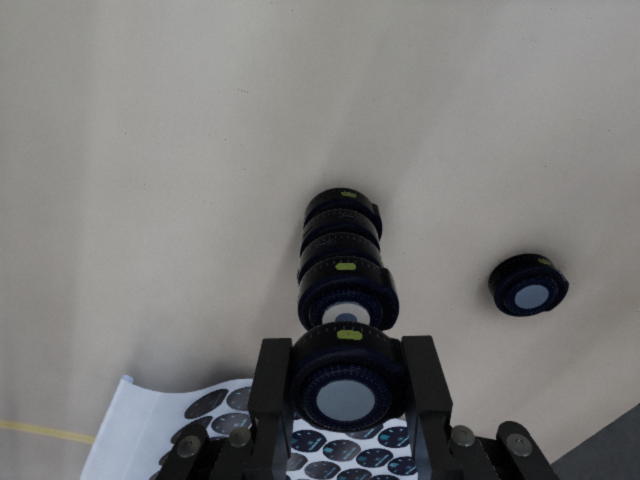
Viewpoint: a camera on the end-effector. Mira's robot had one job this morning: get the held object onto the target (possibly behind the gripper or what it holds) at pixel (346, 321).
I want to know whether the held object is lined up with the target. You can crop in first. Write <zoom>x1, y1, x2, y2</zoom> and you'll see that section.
<zoom>240, 290, 430, 480</zoom>
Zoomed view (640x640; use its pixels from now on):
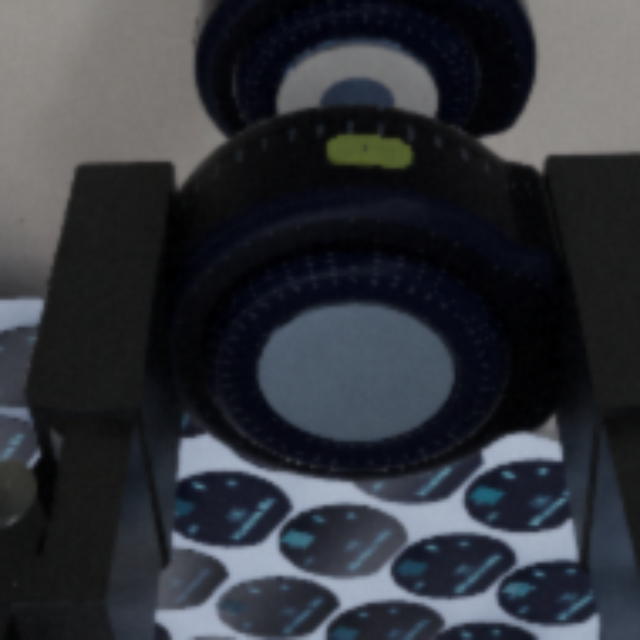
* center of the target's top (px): (357, 106)
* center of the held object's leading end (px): (364, 248)
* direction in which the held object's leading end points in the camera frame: [0.04, -0.47, 0.88]
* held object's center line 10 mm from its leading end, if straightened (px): (370, 362)
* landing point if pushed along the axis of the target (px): (355, 98)
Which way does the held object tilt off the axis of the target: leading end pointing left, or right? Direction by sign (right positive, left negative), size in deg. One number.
+1
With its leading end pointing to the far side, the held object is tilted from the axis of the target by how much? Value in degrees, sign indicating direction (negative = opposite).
+8
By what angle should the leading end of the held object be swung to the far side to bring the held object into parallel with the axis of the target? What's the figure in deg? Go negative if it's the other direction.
-8
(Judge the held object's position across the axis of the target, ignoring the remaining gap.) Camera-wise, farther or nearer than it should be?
Nearer
